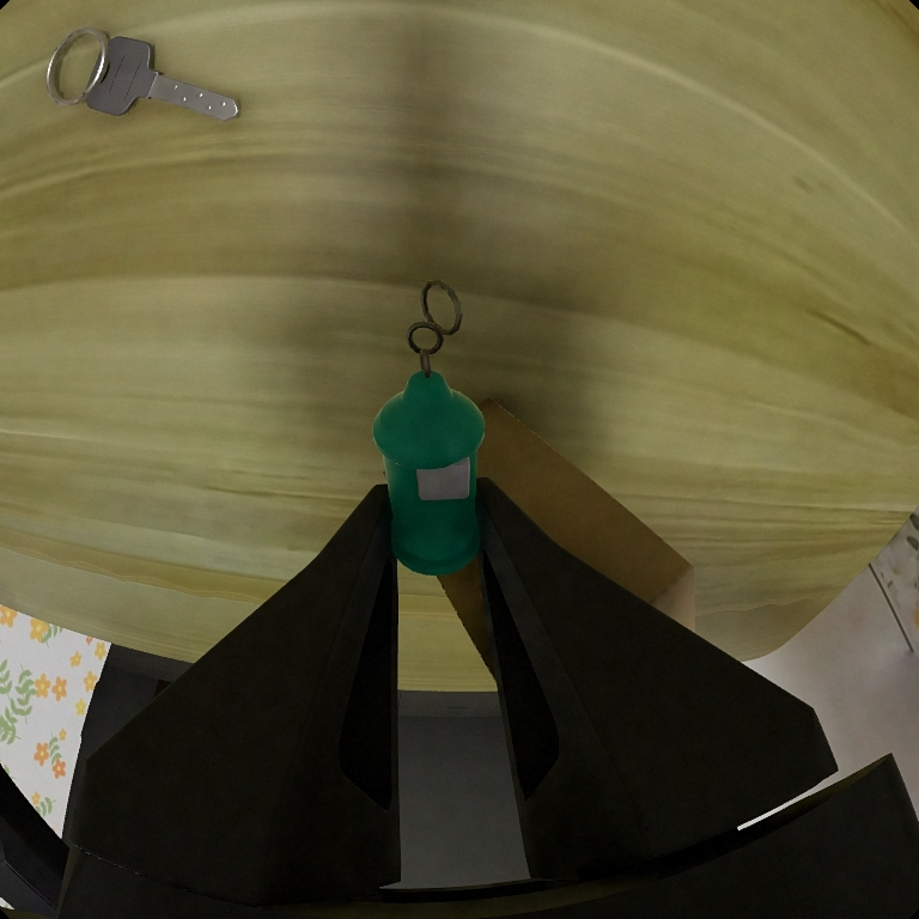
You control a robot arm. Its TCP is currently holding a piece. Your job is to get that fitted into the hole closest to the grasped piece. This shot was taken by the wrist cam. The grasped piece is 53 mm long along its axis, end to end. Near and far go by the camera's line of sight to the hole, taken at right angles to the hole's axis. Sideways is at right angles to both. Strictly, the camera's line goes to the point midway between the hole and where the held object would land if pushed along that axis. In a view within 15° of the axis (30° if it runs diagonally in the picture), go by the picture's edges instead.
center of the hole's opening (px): (522, 574)
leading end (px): (435, 538)
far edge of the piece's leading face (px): (418, 506)
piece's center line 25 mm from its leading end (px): (430, 450)
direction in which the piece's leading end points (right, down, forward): [0.00, 0.72, 0.70]
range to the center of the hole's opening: 10.6 cm
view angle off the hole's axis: 36°
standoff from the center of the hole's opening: 22 mm
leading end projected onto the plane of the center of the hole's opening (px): (477, 587)

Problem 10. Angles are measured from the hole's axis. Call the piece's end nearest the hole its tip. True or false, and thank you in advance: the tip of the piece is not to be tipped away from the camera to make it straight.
True

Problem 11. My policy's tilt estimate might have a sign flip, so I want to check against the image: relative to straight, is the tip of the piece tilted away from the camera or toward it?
The tip is tilted away from the camera.

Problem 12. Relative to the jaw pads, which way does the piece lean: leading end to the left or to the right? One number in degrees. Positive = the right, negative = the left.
0

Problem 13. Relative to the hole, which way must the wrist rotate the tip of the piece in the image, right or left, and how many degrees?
Right, 21 degrees
